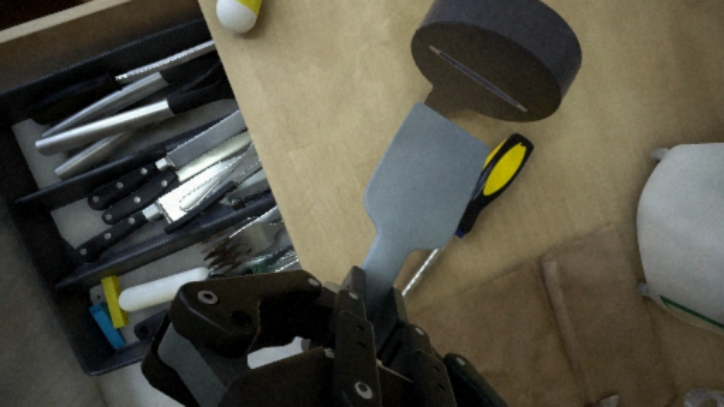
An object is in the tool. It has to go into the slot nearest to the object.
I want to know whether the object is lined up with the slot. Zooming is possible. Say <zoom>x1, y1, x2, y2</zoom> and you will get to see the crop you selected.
<zoom>230, 30, 580, 380</zoom>
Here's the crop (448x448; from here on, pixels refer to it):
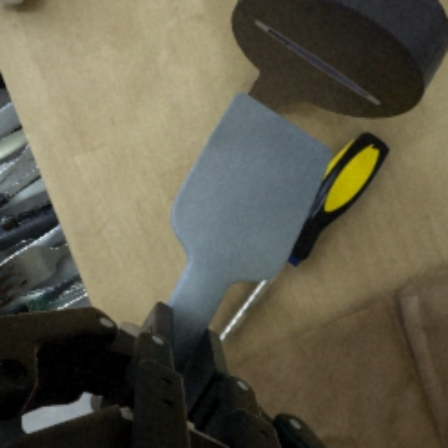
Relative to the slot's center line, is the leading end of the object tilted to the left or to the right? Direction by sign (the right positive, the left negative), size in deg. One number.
-3
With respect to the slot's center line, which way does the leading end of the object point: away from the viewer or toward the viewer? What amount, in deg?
away, 11°
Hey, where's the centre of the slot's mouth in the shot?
[319, 63]
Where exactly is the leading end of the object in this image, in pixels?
[287, 120]
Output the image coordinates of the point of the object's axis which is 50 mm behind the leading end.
[241, 211]
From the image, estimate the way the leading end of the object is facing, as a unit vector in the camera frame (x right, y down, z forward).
[0.46, -0.86, 0.22]
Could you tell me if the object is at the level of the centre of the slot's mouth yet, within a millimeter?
no
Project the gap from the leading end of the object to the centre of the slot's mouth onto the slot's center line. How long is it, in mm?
30.9 mm
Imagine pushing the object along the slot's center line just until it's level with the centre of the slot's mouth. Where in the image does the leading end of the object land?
[319, 63]
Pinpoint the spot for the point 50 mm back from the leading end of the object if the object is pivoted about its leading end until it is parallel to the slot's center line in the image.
[234, 213]
